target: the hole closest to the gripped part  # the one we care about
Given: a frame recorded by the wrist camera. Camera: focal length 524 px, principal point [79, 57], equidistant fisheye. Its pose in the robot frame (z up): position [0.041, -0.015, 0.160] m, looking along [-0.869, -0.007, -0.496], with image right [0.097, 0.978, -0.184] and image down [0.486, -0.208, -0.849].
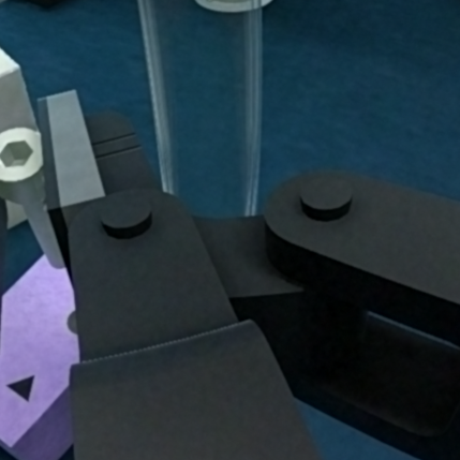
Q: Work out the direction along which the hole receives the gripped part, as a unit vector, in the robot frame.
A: [0.00, 0.00, -1.00]

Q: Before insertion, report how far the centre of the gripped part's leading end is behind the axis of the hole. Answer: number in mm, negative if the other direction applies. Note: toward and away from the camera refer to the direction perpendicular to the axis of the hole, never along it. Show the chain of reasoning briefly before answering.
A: Lower end at [60, 259], hole at [83, 320]
Gap along the axis ≈ 32.3 mm
Pushed straight in, it lands at [85, 326]
Its miss has a component of 6.0 px toward the viewer
Scale that way ≈ 2.94 px/mm
Offset = 6.0 / 2.94 = 2.0 mm
Final answer: -2.0

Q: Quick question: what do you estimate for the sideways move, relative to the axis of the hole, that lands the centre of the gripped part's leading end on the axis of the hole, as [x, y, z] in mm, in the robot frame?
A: [-2.1, -0.2, 0.0]

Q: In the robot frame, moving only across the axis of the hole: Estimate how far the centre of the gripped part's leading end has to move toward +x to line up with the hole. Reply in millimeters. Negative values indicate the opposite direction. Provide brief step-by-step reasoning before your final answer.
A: Move to the right ≈ 0.2 mm, along [-0.19, 0.98, 0.00]
Move away from the viewer ≈ 2.1 mm, along [-0.98, -0.19, 0.00]
x: 0.2 × -0.19 + 2.1 × -0.98 = -2.1 mm
Final answer: -2.1

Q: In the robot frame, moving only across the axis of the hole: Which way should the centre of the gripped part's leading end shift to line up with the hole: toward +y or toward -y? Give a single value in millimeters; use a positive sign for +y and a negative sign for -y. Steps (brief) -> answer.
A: Move to the right ≈ 0.2 mm, along [-0.19, 0.98, 0.00]
Move away from the viewer ≈ 2.1 mm, along [-0.98, -0.19, 0.00]
y: 0.2 × 0.98 + 2.1 × -0.19 = -0.2 mm
Final answer: -0.2

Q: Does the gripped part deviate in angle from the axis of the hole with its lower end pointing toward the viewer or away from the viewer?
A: away

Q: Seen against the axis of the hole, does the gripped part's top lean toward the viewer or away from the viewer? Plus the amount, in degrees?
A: 12 deg toward

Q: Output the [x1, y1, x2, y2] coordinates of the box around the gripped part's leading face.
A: [48, 248, 72, 269]

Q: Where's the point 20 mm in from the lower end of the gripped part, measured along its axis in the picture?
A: [42, 217]

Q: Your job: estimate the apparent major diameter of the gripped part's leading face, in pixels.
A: 24

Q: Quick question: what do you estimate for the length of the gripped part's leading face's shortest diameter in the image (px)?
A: 21

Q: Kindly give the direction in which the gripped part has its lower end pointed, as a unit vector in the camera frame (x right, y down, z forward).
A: [0.16, 0.73, 0.66]

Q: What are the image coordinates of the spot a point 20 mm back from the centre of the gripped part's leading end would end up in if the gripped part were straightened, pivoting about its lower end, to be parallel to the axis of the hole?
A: [40, 201]

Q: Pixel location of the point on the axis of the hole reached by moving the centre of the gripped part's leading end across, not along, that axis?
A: [59, 252]
